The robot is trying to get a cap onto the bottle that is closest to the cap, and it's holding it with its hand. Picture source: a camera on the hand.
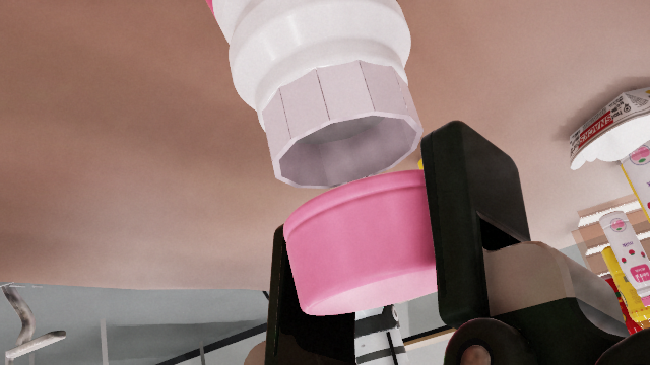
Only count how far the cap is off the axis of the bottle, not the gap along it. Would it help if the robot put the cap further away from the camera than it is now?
No
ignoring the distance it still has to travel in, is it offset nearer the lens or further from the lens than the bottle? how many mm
further from the lens, 6.0 mm
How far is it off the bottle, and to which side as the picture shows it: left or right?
1.5 mm to the right
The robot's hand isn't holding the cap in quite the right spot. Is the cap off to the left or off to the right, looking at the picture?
It's off to the right.
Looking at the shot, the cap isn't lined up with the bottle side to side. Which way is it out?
Right
